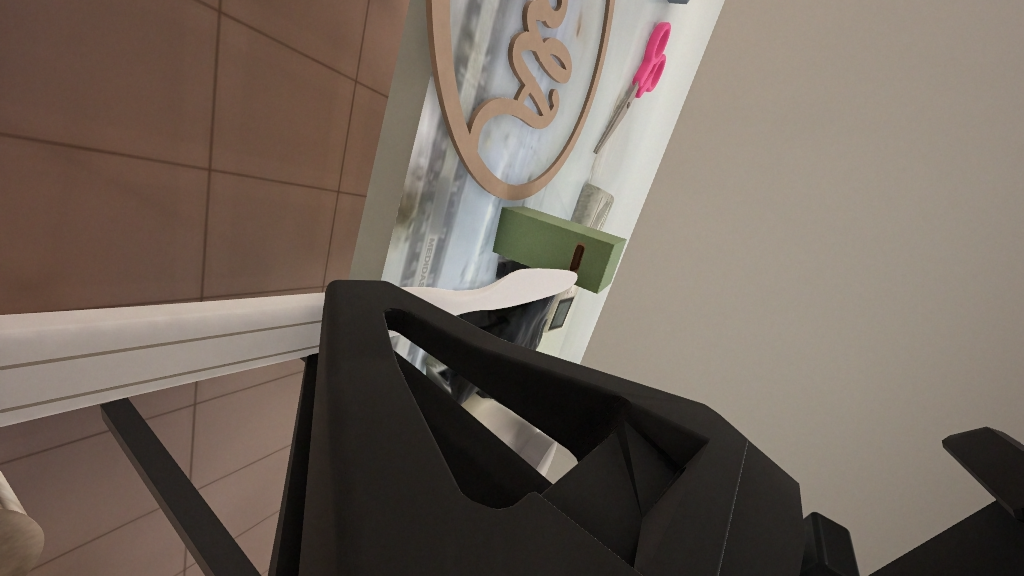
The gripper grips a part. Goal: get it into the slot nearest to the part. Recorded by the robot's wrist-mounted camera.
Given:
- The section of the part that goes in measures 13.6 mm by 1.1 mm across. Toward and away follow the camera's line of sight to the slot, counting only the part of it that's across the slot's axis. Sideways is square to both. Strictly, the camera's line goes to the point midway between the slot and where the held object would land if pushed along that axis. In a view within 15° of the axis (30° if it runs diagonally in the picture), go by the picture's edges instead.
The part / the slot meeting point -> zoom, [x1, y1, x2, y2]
[520, 220, 620, 320]
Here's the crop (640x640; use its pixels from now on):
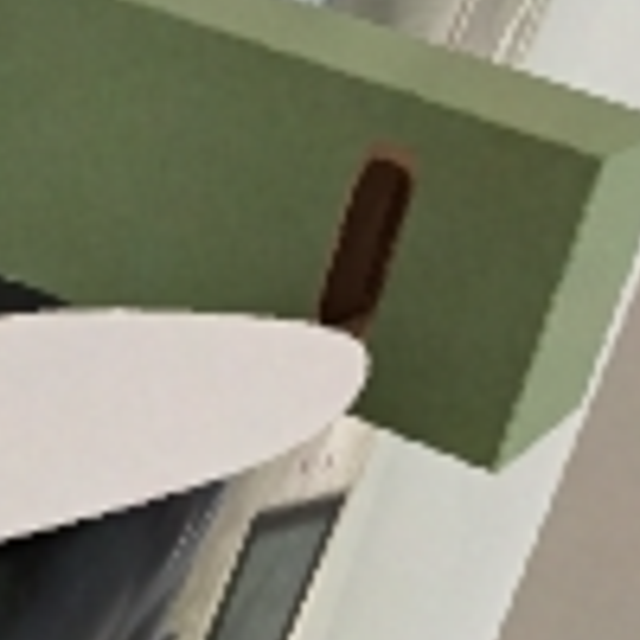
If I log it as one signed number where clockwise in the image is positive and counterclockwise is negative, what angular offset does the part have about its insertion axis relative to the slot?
13°
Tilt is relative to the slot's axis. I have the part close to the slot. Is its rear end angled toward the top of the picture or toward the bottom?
Top
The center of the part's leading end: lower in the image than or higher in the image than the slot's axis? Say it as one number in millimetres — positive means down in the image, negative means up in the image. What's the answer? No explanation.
10.7
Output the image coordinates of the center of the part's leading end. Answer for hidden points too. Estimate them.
(352, 390)
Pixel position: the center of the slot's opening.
(362, 251)
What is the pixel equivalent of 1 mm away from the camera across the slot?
10.2
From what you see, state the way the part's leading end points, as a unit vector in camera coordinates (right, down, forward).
[0.55, -0.07, 0.83]
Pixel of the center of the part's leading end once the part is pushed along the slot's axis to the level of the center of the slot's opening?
(408, 358)
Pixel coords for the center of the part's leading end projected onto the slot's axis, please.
(304, 276)
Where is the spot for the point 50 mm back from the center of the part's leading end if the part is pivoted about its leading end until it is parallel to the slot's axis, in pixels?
(99, 536)
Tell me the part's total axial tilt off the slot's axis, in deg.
9 degrees
